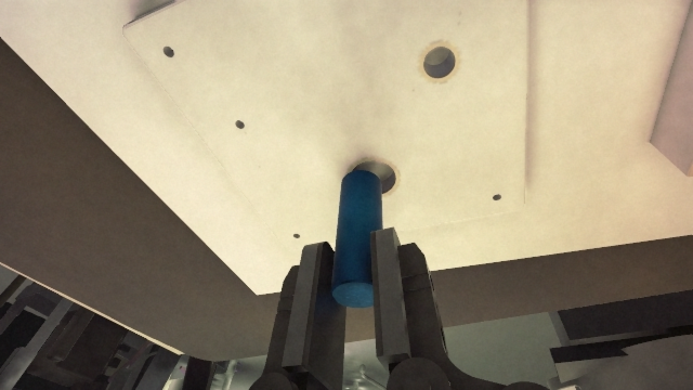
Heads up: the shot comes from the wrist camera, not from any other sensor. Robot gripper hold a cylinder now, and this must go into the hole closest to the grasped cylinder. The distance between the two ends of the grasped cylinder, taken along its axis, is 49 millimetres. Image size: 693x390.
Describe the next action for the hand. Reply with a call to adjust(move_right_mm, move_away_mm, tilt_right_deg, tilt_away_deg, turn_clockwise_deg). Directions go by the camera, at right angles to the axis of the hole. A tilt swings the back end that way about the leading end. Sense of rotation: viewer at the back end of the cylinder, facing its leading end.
adjust(4.4, -2.3, -1, 0, 0)
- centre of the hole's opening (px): (372, 179)
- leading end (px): (361, 184)
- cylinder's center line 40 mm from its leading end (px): (358, 269)
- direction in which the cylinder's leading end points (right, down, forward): [0.05, -0.68, 0.73]
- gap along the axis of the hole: 0.6 mm
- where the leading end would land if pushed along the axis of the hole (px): (361, 183)
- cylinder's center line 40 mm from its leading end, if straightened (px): (357, 269)
